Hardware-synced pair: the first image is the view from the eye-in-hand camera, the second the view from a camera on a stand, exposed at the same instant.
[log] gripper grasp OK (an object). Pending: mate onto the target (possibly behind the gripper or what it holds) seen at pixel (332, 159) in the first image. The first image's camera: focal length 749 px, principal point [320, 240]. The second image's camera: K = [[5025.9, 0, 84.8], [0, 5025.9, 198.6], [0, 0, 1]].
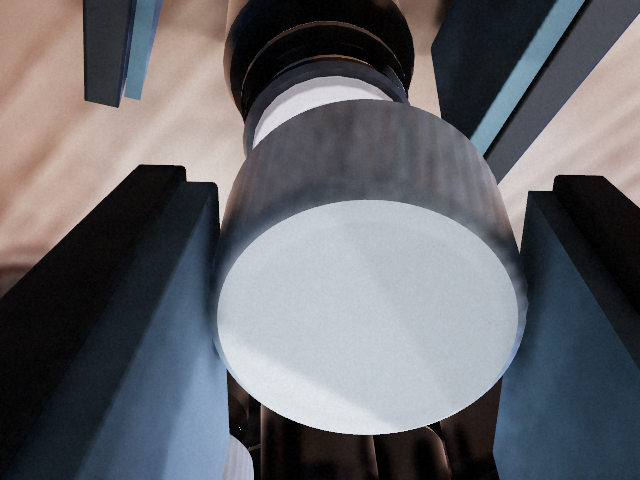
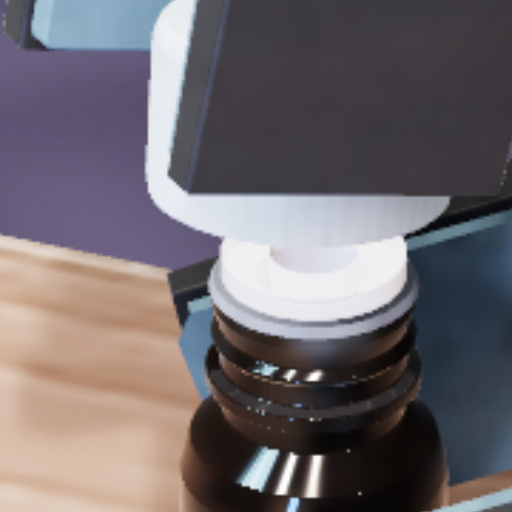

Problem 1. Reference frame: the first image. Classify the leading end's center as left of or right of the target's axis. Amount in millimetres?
right, 2 mm
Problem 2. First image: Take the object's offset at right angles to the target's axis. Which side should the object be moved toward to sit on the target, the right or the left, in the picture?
left
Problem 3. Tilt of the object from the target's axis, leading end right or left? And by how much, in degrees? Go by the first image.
right, 4.6°
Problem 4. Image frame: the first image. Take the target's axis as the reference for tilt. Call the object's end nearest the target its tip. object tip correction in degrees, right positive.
-4.6
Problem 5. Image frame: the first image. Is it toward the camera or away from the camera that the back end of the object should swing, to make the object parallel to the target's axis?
away
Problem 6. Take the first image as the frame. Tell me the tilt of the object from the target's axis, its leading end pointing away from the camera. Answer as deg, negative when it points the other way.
+5.7
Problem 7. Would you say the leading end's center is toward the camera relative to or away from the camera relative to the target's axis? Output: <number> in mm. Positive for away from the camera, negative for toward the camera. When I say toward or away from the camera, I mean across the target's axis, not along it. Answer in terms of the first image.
+3
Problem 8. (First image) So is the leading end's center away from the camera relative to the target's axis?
yes
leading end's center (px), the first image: [363, 226]
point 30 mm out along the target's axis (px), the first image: [362, 369]
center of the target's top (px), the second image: [313, 250]
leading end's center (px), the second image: [298, 187]
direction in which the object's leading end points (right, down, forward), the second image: [-0.02, 0.92, 0.39]
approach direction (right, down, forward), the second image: [0.02, 0.87, 0.50]
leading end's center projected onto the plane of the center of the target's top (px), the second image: [298, 269]
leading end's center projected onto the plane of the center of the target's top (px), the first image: [354, 179]
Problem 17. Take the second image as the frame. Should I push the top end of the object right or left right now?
Left
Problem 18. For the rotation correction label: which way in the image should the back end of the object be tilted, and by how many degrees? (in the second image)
Left, 2.0°
